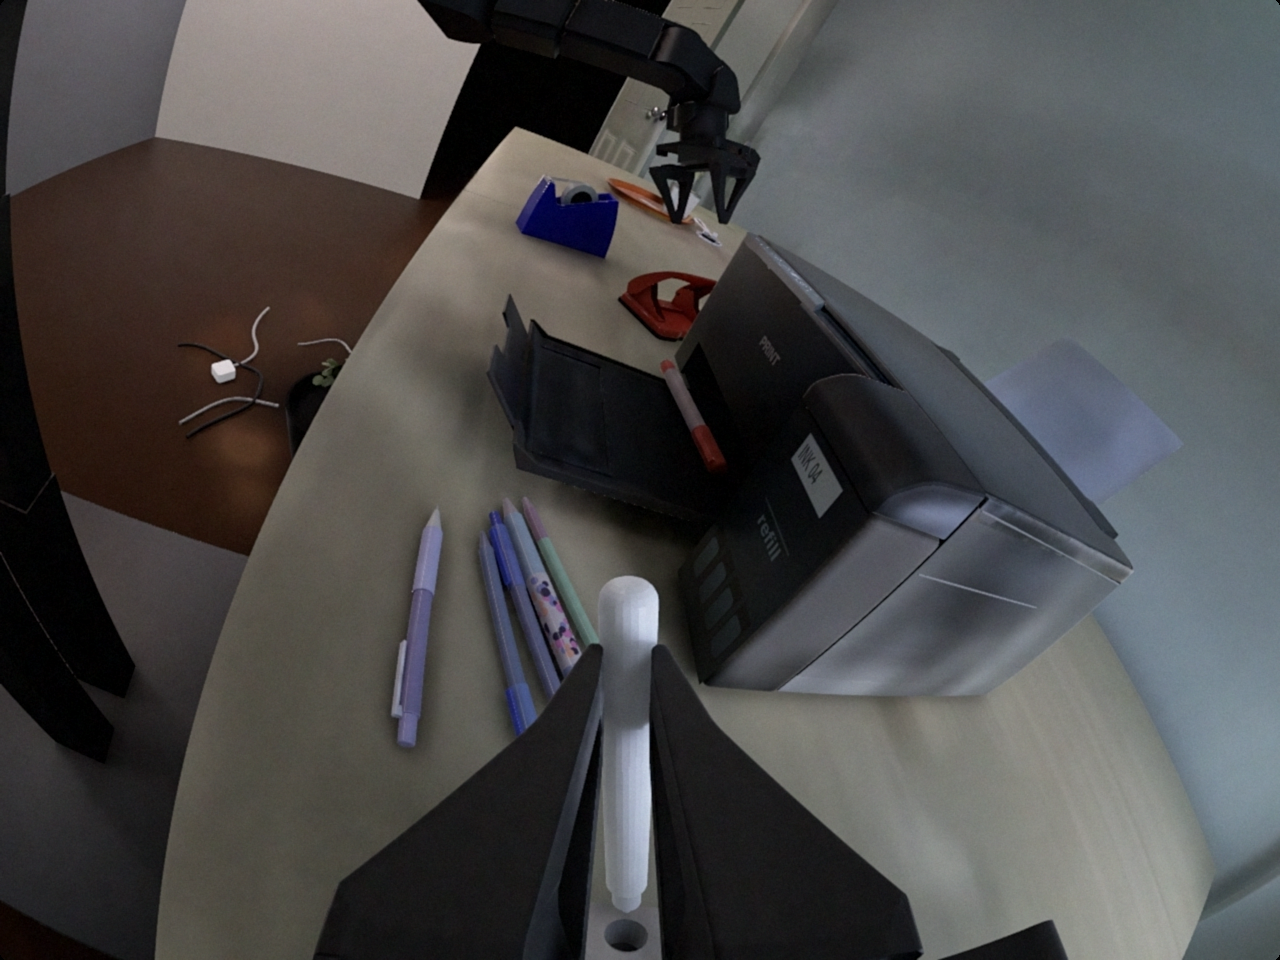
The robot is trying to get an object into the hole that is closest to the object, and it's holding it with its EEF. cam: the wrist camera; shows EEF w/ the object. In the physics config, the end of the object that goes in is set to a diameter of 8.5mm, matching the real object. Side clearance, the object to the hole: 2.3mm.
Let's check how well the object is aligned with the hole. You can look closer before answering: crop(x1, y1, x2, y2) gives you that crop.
crop(550, 810, 700, 960)
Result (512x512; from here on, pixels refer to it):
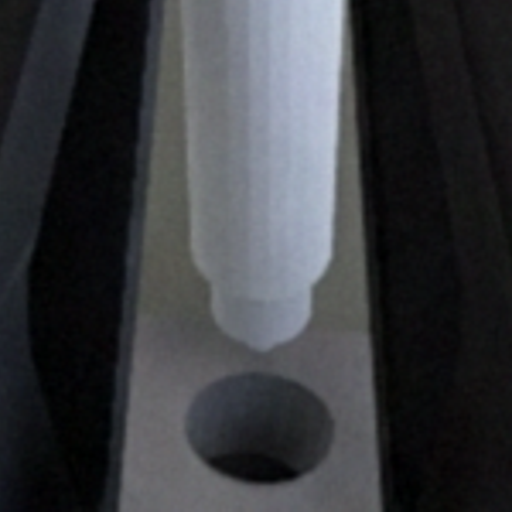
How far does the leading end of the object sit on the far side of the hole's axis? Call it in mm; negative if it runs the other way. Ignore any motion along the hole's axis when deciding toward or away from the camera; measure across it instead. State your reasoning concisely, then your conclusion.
Leading end at (261, 345), hole at (259, 427)
Gap along the axis ≈ 1.4 mm
Pushed straight in, it lands at (260, 353)
Its miss has a component of 73.5 px farther from the camera
Scale that way ≈ 8.2 px/mm
Offset = 73.5 / 8.2 = 9.0 mm
Answer: +9.0
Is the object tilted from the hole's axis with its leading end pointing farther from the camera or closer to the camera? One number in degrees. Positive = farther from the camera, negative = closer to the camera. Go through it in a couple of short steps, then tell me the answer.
Leading end at (261, 345)
30 mm back along its center line: (261, 170)
If it were straight, that would be at (294, 145)
The difference has a component of 27.5 px closer to the camera
At about 8.44 px/mm, that's 27.5 / 8.44 = 3.3 mm
Its rear end leans asin(3.3 / 30) = 6° that way, so its leading end points farther from the camera
Answer: +6
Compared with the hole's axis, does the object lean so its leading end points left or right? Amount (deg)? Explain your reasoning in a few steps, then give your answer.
Leading end at (261, 345)
30 mm back along its center line: (261, 170)
If it were straight, that would be at (294, 145)
The difference has a component of 28.0 px left
At about 12.3 px/mm, that's 28.0 / 12.3 = 2.3 mm
Its rear end leans asin(2.3 / 30) = 4° that way, so its leading end points right
Answer: 4° right
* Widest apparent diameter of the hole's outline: 151 px
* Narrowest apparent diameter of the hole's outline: 112 px
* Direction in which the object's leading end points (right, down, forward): [-0.02, 0.97, 0.25]
